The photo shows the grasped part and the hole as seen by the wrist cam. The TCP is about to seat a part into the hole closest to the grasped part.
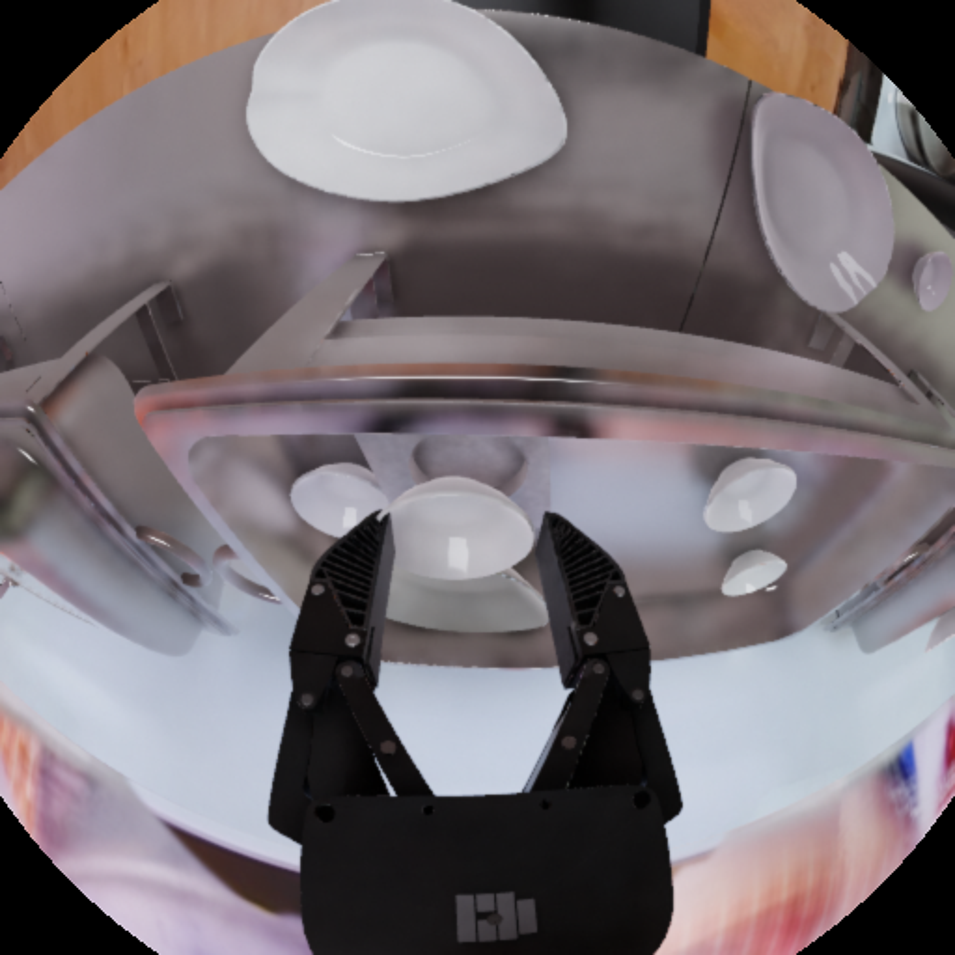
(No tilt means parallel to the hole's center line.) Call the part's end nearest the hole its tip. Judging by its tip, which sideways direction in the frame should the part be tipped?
Right
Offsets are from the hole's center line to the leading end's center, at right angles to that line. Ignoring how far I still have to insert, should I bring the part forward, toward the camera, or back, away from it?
I should bring it forward.
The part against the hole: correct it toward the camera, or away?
toward the camera
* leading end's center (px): (453, 500)
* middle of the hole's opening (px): (467, 470)
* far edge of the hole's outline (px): (464, 506)
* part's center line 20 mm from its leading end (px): (453, 537)
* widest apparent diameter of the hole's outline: 119 px
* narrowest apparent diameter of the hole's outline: 79 px
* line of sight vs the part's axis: 53°
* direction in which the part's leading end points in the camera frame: [-0.03, -0.76, 0.65]
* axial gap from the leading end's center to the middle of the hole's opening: 14.3 mm
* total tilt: 3°
